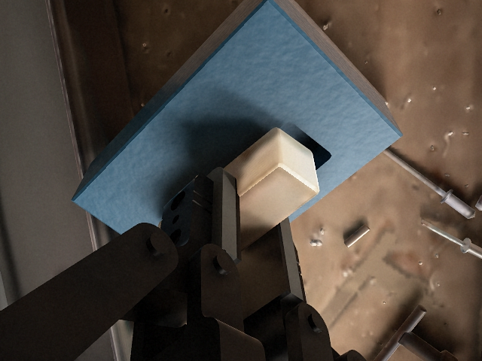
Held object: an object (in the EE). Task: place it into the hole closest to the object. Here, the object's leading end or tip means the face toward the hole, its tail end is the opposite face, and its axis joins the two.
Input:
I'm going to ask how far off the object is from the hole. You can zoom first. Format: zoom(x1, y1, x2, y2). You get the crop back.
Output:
zoom(110, 30, 410, 330)
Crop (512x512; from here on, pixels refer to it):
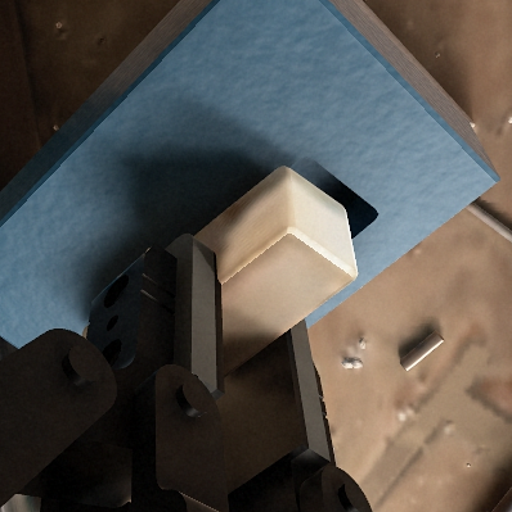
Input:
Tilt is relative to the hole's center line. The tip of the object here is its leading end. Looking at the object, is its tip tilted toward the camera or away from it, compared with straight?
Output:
toward
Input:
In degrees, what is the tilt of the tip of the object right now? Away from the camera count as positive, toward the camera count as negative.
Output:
-6°
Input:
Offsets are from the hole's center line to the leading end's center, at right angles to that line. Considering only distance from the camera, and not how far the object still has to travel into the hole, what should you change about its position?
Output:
Move it farther from the camera
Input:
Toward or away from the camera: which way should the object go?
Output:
Away from the camera
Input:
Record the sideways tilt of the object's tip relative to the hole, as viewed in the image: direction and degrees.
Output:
Left, 2°
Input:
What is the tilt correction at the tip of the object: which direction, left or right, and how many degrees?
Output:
Right, 2°
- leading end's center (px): [207, 272]
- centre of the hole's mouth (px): [231, 281]
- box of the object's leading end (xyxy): [80, 156, 348, 368]
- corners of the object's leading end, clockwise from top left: [80, 329], [285, 156], [348, 210], [142, 368]
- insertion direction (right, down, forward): [0.02, -0.53, 0.85]
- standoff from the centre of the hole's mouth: 0.0030 m
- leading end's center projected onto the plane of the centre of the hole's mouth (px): [207, 264]
